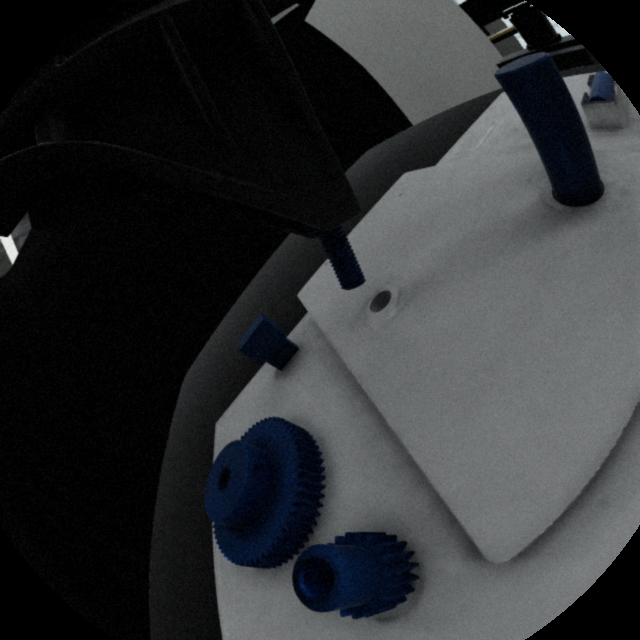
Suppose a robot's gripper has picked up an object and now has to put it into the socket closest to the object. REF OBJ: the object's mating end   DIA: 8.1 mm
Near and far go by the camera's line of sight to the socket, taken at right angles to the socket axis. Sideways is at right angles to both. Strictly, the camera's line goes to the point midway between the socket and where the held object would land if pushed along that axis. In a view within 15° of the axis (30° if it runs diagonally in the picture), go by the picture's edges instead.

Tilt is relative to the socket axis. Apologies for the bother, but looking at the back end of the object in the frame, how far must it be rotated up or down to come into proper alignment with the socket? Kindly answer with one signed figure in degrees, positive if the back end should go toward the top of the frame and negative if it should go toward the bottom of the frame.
-22°
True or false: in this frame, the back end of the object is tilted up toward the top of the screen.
True
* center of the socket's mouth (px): (380, 301)
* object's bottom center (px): (353, 284)
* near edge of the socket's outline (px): (385, 306)
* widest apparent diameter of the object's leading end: 26 px
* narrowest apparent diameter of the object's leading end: 8 px
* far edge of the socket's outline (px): (375, 296)
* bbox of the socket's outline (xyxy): [369, 290, 390, 312]
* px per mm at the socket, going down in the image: 3.0
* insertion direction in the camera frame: [0.72, 0.56, 0.42]
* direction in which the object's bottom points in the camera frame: [0.42, 0.83, 0.37]
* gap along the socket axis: 1.11 cm
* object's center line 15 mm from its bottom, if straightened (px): (319, 253)
